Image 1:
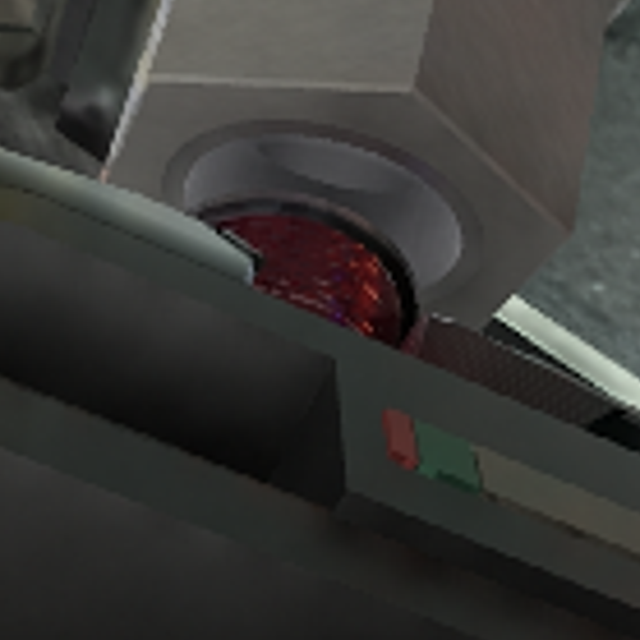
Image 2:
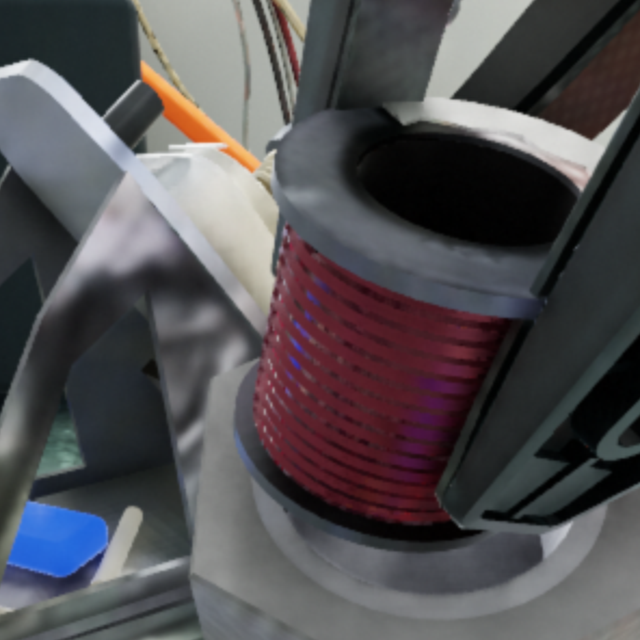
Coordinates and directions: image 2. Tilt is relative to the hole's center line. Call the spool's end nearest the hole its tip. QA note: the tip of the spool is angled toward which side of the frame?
Left

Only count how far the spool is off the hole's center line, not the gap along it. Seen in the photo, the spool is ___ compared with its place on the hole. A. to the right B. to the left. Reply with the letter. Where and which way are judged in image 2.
B

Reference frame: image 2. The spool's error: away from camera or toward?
Toward the camera.

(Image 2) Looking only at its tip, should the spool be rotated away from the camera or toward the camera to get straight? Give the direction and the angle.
Away from the camera, 9.7°

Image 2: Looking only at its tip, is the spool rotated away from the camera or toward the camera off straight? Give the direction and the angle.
Toward the camera, 9.7°

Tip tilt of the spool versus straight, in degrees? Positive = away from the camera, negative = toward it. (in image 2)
-9.7°
